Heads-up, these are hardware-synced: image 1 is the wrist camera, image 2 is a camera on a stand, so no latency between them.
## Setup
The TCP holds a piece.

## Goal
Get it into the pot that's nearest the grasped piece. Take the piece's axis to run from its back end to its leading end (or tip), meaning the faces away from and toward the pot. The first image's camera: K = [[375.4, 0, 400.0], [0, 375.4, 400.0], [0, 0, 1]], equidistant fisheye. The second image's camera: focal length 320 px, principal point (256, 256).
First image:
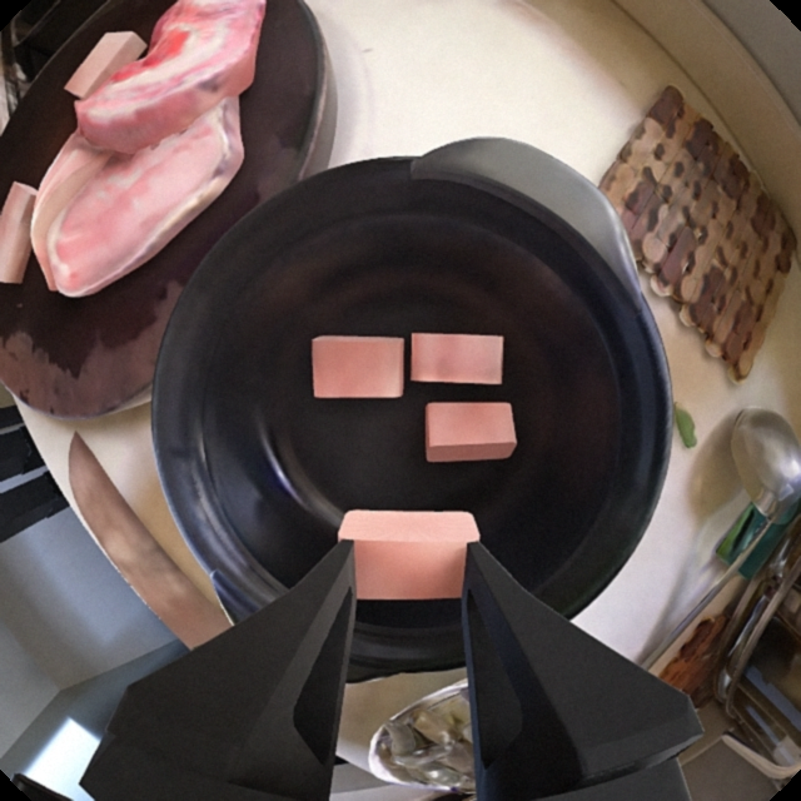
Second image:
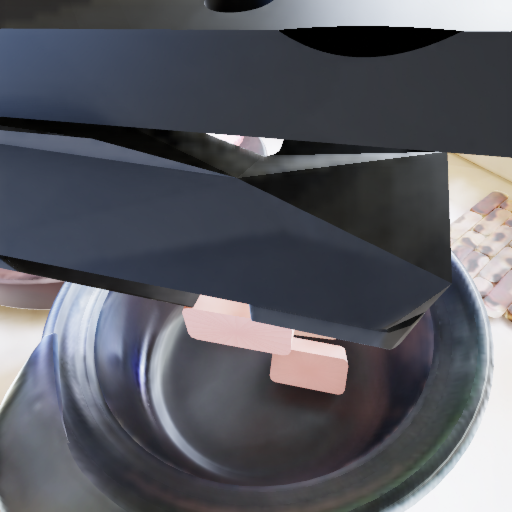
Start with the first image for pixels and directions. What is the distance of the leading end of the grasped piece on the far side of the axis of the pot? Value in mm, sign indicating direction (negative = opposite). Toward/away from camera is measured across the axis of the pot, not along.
27.5
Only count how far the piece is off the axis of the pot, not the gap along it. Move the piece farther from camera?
No
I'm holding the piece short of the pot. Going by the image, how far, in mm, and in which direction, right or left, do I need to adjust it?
3.7 mm, left
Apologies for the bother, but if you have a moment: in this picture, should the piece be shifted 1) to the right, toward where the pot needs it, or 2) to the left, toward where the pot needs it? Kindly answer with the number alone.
2
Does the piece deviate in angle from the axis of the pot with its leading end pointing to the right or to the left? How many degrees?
0 degrees
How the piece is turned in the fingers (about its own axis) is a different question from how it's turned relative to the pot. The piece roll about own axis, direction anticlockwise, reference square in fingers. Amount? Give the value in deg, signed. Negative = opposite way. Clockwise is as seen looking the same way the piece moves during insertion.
1
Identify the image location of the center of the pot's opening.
(401, 457)
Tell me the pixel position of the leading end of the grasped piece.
(409, 539)
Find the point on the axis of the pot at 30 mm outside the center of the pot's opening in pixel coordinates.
(397, 499)
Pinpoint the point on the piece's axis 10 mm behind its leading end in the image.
(408, 555)
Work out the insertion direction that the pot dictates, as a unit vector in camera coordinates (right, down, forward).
[0.04, -0.16, 0.99]
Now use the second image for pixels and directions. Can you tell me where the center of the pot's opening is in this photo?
(256, 276)
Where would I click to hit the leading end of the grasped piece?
(245, 325)
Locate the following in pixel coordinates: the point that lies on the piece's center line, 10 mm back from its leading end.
(243, 309)
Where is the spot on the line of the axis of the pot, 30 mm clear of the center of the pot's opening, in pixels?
(253, 224)
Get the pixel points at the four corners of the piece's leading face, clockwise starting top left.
(209, 297), (296, 313), (288, 358), (191, 338)
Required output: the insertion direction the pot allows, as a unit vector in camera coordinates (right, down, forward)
[0.04, 0.72, 0.69]
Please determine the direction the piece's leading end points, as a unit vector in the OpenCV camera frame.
[0.03, 0.74, 0.68]
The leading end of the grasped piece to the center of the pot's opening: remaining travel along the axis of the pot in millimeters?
0.9 mm
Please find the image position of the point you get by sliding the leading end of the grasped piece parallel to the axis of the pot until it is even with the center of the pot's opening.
(245, 326)
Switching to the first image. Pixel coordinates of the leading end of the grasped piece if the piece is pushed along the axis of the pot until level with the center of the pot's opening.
(409, 538)
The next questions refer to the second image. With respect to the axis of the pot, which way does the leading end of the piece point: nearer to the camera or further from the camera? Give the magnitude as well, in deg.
1 degree nearer
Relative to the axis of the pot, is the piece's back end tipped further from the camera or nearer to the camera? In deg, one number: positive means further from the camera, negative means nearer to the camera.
1
